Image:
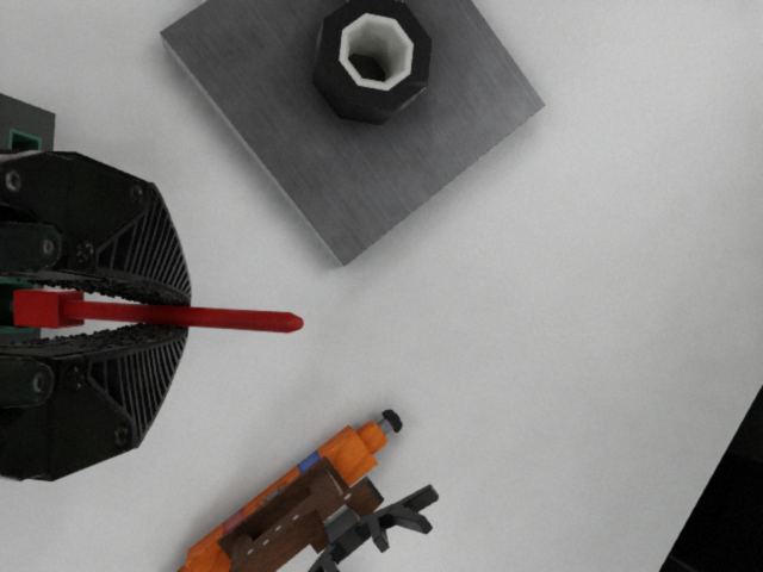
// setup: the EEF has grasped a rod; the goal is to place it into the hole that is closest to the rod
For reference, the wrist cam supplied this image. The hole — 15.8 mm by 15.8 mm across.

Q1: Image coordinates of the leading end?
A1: (13, 305)

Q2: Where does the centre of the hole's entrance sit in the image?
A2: (14, 306)

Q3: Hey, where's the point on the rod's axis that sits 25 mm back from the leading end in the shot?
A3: (66, 309)

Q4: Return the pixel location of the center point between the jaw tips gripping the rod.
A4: (170, 314)

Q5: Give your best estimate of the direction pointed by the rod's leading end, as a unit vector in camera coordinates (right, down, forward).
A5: [-0.93, -0.03, 0.38]

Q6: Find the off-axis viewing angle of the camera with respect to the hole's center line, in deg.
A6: 43

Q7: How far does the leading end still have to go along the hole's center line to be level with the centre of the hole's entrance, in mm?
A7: 5 mm

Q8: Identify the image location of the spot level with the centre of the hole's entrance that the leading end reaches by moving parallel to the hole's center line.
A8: (3, 305)

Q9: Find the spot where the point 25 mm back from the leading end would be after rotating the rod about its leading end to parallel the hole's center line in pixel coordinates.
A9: (71, 309)

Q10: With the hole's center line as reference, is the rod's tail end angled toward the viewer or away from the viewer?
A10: toward

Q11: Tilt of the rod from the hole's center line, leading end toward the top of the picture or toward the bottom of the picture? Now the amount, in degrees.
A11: 0 degrees

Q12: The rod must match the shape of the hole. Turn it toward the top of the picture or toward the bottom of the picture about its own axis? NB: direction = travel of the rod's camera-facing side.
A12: up

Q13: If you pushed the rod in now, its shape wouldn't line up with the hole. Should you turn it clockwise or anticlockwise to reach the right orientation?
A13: Turn it clockwise.

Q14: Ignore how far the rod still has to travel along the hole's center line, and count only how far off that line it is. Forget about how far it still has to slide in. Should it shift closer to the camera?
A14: No

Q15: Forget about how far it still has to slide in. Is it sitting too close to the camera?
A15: Yes
